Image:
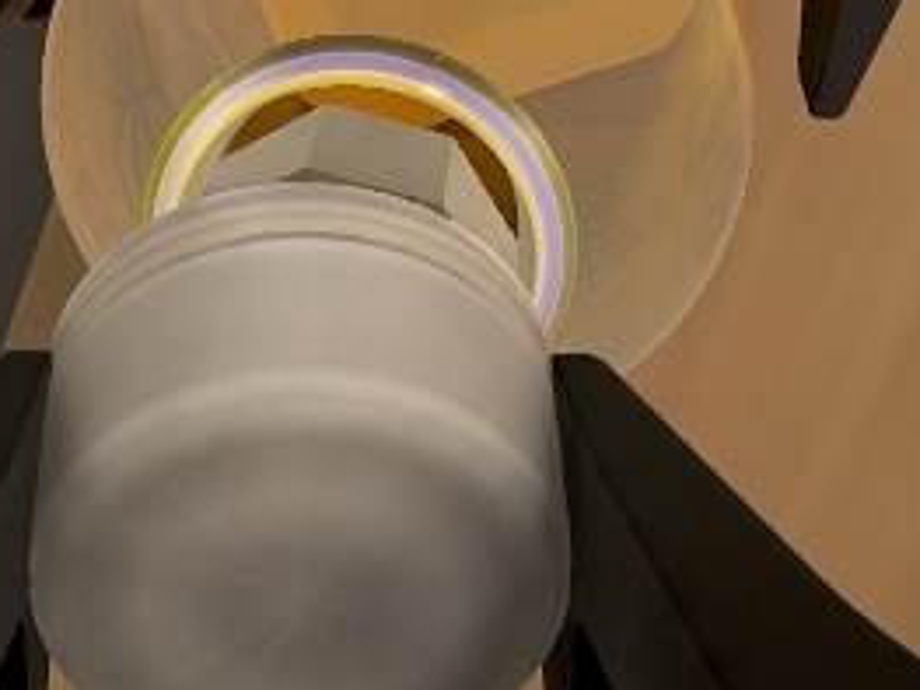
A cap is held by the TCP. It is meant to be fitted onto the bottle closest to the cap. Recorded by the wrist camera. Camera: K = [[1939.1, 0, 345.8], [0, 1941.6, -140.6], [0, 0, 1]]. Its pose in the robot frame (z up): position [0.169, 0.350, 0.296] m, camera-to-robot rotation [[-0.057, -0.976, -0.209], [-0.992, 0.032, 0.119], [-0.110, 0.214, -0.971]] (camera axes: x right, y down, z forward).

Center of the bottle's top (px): [332, 338]
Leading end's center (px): [300, 389]
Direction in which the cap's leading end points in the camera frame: [-0.02, -0.45, 0.89]
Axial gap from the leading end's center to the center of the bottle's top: 13.1 mm
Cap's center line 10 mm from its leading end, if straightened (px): [275, 478]
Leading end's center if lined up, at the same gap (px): [306, 439]
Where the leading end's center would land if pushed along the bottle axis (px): [327, 294]

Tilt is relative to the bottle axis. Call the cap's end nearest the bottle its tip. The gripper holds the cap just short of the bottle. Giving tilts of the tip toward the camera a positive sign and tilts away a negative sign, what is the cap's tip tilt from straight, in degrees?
+12.0°

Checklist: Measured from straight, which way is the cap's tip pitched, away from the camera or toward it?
The tip is pitched 12.0° toward the camera.

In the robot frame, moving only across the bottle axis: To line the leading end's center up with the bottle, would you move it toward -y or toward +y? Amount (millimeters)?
0.2 mm -y

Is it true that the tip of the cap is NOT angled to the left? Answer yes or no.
no

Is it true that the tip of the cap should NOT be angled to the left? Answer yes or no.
yes

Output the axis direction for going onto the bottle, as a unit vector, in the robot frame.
[0.00, 0.00, -1.00]

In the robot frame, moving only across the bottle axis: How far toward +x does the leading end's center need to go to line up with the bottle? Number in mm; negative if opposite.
-3.2

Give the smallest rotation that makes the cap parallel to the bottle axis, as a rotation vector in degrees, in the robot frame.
[-7, 15, 0]

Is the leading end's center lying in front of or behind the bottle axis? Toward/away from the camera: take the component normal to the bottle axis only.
In front

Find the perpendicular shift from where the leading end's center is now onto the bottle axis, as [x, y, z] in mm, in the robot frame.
[-3.2, -0.2, 0.0]
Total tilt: 16.0 degrees
